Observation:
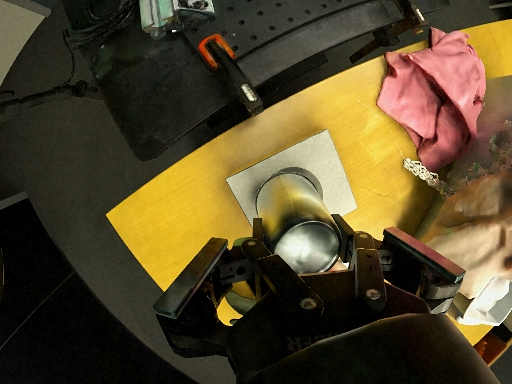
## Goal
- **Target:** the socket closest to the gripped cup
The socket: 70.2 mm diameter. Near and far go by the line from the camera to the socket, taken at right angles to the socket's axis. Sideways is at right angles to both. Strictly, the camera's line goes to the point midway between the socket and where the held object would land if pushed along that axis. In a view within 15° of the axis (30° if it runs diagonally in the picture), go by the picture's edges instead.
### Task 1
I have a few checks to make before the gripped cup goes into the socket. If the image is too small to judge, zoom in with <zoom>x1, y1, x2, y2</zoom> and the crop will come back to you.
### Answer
<zoom>200, 130, 360, 290</zoom>
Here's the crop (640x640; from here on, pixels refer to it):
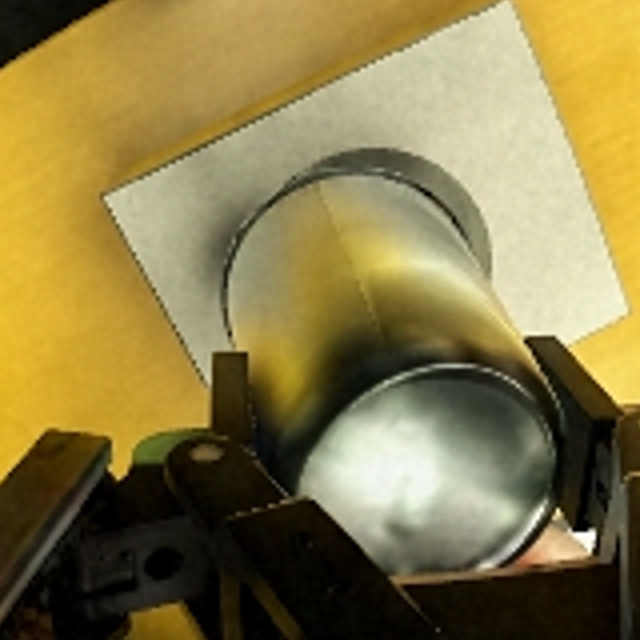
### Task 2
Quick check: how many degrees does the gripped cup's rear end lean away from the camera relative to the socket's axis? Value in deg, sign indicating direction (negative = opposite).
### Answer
+1
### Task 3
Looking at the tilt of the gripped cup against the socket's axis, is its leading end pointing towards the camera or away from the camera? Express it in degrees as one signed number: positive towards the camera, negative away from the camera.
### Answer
+1
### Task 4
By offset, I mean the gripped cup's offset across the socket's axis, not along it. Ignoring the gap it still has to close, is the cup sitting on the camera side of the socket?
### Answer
Yes
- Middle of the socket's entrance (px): [371, 273]
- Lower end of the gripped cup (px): [350, 293]
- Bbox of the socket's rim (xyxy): [245, 148, 491, 388]
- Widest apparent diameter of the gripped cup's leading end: 257 px
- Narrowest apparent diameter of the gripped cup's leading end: 238 px
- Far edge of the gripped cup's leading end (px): [402, 395]
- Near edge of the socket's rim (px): [314, 162]
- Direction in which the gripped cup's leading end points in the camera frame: [0.00, -0.29, 0.96]
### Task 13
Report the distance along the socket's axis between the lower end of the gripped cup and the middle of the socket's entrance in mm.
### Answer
Can't tell exactly at this size: roughly 5 to 31 mm. A closer look would settle it.
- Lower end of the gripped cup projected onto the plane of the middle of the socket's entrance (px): [338, 266]
